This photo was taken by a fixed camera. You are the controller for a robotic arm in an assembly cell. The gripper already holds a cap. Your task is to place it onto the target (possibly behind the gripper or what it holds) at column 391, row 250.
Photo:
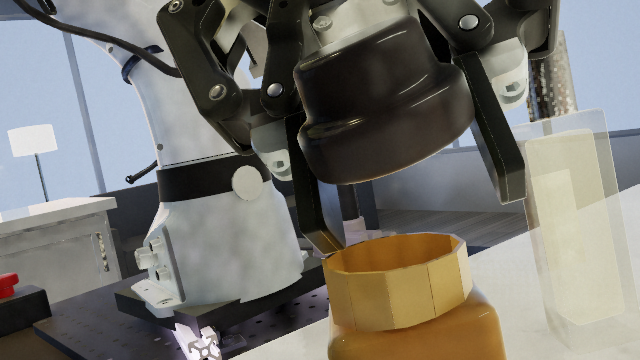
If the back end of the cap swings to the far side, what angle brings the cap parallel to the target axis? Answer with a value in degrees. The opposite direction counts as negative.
14

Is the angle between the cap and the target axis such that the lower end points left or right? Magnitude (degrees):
12° right

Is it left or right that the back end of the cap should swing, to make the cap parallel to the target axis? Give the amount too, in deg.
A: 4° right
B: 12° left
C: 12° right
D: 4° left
C

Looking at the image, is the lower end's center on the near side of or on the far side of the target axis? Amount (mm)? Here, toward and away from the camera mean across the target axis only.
4.7 mm to the far side

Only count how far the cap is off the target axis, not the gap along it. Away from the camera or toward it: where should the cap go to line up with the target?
Toward it

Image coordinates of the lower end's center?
(394, 147)

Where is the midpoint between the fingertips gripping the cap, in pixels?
(415, 222)

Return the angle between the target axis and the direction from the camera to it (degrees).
76

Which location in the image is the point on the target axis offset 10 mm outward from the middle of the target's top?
(384, 214)

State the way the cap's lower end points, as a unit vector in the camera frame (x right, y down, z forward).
[0.41, 0.86, 0.30]

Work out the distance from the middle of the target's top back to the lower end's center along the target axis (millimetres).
27.1

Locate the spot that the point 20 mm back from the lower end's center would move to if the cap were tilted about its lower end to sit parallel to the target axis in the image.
(381, 74)

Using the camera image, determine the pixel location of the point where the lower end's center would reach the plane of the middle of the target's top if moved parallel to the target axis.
(411, 243)

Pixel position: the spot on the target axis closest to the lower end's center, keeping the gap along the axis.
(373, 152)

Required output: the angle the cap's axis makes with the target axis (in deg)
18
